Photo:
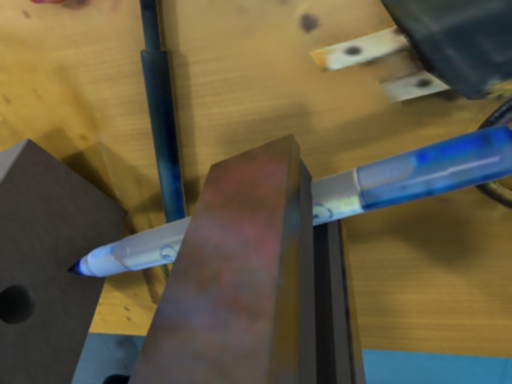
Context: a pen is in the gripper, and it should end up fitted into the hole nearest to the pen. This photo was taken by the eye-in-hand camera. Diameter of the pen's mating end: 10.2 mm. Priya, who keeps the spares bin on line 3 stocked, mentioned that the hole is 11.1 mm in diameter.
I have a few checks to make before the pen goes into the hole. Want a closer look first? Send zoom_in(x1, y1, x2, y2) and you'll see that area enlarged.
zoom_in(0, 200, 180, 380)
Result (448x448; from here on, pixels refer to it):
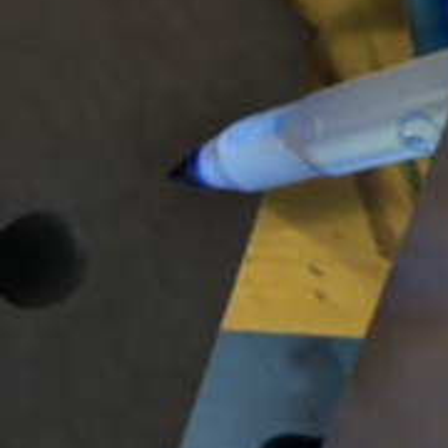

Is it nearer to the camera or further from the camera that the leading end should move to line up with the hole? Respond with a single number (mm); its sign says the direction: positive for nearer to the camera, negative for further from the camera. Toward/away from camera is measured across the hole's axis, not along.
+15
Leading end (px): (168, 177)
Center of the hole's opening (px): (42, 259)
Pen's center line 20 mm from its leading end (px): (276, 147)
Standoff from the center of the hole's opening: 4 mm
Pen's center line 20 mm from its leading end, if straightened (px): (278, 147)
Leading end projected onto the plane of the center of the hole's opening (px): (148, 182)
